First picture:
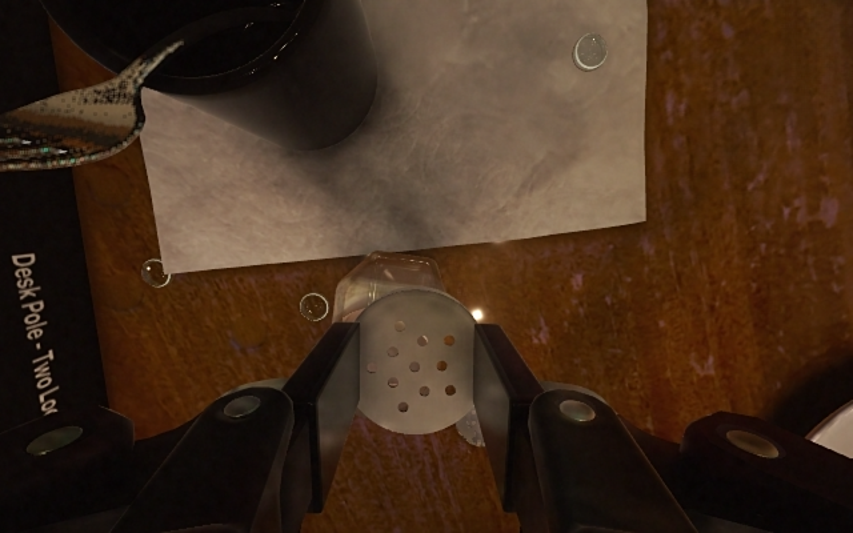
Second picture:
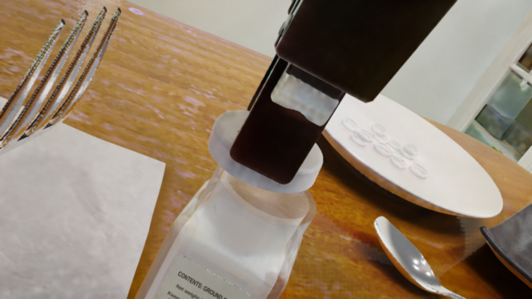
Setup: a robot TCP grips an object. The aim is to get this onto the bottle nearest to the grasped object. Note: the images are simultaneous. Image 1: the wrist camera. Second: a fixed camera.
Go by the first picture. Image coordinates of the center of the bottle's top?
(379, 365)

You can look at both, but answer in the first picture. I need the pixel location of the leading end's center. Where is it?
(416, 353)

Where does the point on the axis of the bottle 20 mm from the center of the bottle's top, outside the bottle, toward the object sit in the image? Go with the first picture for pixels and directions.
(370, 402)

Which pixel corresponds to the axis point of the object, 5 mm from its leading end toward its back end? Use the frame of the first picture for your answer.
(415, 359)

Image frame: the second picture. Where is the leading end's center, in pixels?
(262, 159)

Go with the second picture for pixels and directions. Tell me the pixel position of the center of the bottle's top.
(268, 186)

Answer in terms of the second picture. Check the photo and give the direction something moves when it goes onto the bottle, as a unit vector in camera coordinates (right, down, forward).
[-0.44, 0.79, 0.43]

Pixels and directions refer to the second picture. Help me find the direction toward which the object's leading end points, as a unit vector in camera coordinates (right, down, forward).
[-0.33, 0.83, 0.44]

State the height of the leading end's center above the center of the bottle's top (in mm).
2.9

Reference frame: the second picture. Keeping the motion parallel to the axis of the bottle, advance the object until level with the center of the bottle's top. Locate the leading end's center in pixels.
(258, 165)

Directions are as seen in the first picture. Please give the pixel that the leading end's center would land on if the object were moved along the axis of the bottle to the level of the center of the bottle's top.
(416, 349)

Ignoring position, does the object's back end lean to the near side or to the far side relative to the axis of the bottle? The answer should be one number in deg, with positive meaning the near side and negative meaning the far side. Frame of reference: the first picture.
7

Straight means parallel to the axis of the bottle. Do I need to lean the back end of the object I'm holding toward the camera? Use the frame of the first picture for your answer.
No.

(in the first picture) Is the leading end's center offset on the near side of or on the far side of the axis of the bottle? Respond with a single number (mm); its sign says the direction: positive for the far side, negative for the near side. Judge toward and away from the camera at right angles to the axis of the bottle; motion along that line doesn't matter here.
-6.7

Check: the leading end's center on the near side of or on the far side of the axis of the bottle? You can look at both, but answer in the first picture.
near side

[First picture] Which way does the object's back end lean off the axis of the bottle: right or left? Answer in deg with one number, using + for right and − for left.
-1

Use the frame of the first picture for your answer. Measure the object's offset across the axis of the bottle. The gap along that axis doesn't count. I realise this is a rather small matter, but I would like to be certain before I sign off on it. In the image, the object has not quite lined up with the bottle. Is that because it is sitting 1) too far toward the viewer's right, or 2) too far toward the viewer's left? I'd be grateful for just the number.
1

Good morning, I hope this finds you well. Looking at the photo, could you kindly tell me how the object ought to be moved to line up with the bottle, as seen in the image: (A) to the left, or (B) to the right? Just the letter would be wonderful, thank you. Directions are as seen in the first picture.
A

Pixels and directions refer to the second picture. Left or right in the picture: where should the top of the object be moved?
Right

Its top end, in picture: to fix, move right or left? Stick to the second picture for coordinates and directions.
right
